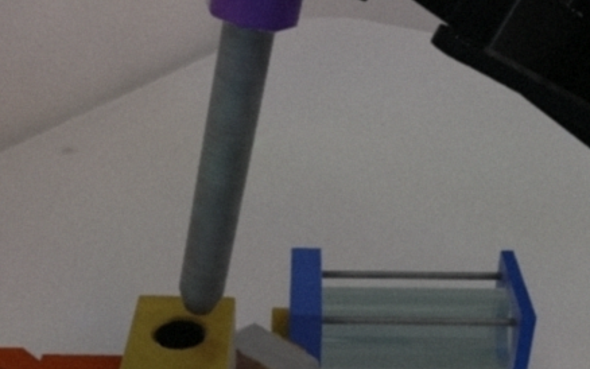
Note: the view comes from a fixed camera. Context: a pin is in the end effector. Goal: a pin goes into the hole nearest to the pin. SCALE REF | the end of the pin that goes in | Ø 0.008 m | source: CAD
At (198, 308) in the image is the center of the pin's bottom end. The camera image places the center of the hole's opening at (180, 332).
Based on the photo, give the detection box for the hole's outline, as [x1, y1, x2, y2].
[155, 318, 205, 347]

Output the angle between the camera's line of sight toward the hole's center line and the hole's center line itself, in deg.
55°

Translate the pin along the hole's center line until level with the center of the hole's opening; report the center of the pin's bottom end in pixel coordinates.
(199, 323)

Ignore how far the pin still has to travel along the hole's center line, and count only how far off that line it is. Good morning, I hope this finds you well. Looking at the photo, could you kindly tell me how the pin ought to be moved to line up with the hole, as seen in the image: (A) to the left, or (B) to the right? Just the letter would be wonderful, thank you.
A

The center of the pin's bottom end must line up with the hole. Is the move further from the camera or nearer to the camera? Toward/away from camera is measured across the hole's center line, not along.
nearer

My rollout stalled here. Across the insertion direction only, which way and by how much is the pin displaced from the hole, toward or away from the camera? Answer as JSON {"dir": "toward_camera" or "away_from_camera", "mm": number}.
{"dir": "away_from_camera", "mm": 2.6}

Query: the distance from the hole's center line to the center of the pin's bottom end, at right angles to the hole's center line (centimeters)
0.42 cm
